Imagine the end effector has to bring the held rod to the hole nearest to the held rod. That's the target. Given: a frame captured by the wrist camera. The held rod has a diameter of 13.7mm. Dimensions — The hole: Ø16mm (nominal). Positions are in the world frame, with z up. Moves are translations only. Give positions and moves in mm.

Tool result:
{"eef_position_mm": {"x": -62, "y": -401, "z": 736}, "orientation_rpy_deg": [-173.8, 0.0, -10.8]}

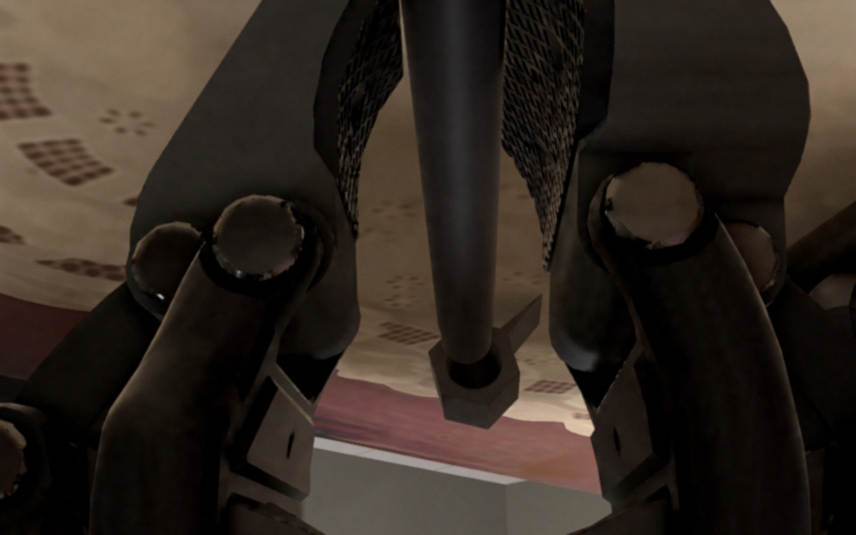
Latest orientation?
[-173.8, 0.0, -10.8]

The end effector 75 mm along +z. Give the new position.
{"x": -62, "y": -401, "z": 811}
